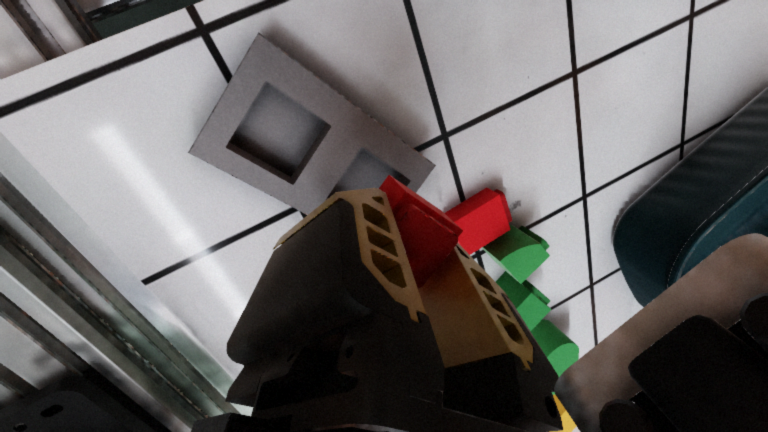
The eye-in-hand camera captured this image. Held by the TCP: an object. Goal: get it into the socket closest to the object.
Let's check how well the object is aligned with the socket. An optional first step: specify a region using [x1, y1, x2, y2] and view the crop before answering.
[270, 90, 480, 300]
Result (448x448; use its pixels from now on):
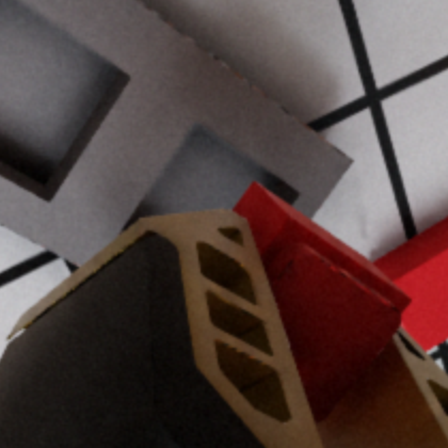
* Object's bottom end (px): [265, 284]
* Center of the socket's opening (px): [210, 215]
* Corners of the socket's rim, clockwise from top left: [195, 120], [301, 193], [224, 300], [114, 239]
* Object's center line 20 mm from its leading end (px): [302, 333]
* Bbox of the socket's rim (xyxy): [114, 120, 301, 300]
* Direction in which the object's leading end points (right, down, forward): [-0.30, -0.41, 0.86]
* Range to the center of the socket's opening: 20.2 cm
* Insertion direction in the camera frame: [-0.31, -0.39, 0.87]
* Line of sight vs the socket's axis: 25°
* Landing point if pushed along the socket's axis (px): [194, 199]
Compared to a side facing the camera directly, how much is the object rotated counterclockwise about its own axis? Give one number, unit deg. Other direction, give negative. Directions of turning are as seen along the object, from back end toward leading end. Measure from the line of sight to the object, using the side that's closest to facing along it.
+19
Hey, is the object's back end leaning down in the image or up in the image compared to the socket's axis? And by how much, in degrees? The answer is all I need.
Down, 1°
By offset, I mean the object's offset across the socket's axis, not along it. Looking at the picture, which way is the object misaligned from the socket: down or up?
Up
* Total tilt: 2°
